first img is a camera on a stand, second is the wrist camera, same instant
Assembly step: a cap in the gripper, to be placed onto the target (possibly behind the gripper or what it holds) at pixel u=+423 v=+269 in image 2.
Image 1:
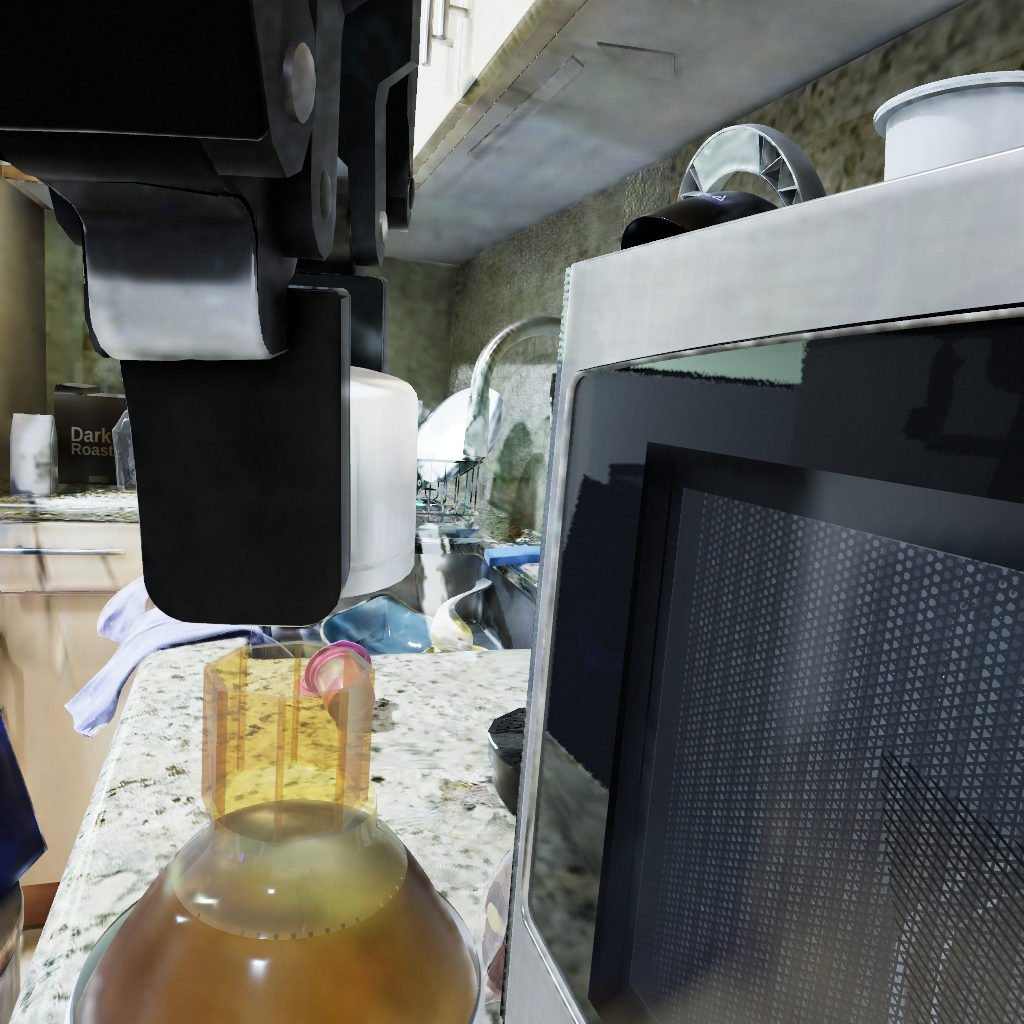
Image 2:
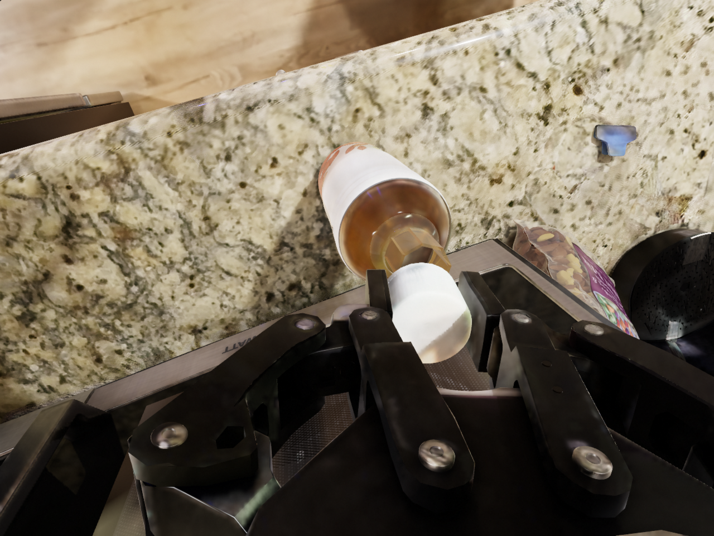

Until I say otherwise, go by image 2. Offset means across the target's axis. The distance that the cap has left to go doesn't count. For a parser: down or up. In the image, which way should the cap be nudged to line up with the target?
up
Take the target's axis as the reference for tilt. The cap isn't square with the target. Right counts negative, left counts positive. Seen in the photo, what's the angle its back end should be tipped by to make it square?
-9.0°
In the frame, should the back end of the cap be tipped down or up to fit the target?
up
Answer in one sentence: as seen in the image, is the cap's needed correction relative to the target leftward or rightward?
Its needed correction is rightward.
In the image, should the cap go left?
No
